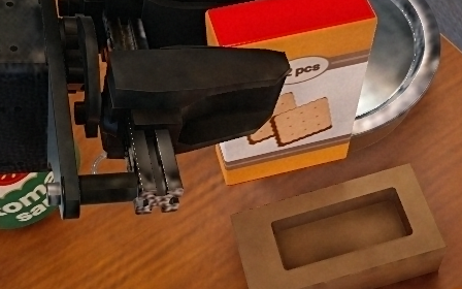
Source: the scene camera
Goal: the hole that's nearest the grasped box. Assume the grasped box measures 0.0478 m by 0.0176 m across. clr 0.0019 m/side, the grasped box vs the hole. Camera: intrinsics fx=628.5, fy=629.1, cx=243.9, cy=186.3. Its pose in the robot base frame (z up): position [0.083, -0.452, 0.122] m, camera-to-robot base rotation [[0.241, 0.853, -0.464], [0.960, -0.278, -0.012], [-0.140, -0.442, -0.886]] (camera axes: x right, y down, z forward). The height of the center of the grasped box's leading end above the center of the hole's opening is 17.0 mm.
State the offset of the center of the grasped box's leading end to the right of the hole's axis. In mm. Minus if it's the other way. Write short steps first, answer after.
Leading end at (280, 155), hole at (340, 228)
Gap along the axis ≈ 17.0 mm
Pushed straight in, it lands at (284, 175)
Its miss has a component of 50.3 px left
Scale that way ≈ 2.5 px/mm
Offset = 50.3 / 2.5 = 20.1 mm
Answer: -20.1
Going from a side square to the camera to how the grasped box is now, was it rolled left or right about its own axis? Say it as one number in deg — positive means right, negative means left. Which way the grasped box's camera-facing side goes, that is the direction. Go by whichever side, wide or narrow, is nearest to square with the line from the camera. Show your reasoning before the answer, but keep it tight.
Across its leading end, its midline runs from (221, 169) to (338, 142)
Square to the camera, that would run from (219, 151) to (342, 159)
So it's rolled about 21° right
Answer: 21
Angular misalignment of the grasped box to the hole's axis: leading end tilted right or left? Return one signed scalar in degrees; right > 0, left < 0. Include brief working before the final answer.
Leading end at (280, 155)
50 mm back along its center line: (287, 67)
If it were straight, that would be at (266, 79)
The difference has a component of 21.2 px right
At about 3.14 px/mm, that's 21.2 / 3.14 = 6.8 mm
Its upper end leans asin(6.8 / 50) = 8° that way, so its leading end points left
Answer: -8
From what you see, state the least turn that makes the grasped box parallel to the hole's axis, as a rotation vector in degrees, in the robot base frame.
[9, 3, 0]
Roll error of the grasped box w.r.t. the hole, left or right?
Right
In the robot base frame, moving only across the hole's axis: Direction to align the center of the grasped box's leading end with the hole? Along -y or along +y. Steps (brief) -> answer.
Move right ≈ 20.1 mm, along [0.20, 0.98, 0.00]
Move to the far side ≈ -25.5 mm, along [-0.98, 0.20, 0.00]
y: 20.1 × 0.98 + -25.5 × 0.2 = 14.6 mm
Answer: +y
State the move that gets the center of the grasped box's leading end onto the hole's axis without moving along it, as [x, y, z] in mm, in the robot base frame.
[29.0, 14.7, 0.0]
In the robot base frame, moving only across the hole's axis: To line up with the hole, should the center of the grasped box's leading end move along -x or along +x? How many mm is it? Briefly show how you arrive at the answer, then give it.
Move right ≈ 20.1 mm, along [0.20, 0.98, 0.00]
Move to the far side ≈ -25.5 mm, along [-0.98, 0.20, 0.00]
x: 20.1 × 0.2 + -25.5 × -0.98 = 29.0 mm
Answer: +x, 29.0 mm
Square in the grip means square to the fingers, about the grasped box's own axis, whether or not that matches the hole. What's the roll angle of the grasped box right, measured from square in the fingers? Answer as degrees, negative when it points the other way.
1
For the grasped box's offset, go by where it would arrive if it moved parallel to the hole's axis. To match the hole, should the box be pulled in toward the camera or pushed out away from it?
Pulled in
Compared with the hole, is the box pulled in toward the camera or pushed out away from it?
Pushed out
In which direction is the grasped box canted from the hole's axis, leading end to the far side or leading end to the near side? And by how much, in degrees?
Near side, 5°
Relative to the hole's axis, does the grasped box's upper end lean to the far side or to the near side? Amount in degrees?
Far side, 5°
